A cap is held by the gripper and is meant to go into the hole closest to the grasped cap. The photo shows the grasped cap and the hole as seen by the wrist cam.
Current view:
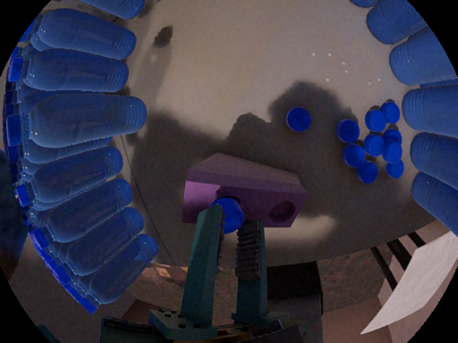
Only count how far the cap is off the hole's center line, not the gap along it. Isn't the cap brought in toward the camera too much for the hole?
Yes

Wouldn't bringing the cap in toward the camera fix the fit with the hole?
No

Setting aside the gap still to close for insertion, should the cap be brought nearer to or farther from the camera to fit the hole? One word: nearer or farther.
farther

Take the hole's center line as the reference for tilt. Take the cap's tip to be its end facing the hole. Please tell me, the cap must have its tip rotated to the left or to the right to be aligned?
To the right.

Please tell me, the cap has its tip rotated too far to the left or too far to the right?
Too far to the left.

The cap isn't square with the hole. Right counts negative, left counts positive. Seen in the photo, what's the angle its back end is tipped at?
-8°

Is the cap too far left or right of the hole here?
left

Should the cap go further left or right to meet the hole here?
right

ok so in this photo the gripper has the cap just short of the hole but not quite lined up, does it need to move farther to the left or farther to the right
farther to the right
